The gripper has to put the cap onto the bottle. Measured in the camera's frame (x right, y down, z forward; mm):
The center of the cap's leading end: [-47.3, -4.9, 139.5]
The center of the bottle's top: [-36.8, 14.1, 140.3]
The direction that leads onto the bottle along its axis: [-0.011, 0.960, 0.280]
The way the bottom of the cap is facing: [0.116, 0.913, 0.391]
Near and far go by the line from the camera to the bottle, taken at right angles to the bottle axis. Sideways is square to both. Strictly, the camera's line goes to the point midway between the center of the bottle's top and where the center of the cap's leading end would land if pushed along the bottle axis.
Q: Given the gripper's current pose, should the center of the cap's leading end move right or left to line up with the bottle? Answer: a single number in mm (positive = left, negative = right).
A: -9
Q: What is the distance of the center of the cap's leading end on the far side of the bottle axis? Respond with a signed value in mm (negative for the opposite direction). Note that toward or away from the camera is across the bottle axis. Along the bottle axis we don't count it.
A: 8
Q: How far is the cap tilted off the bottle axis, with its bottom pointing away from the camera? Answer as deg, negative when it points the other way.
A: 4
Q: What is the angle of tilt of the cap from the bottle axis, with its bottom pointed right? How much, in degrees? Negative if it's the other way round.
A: 9
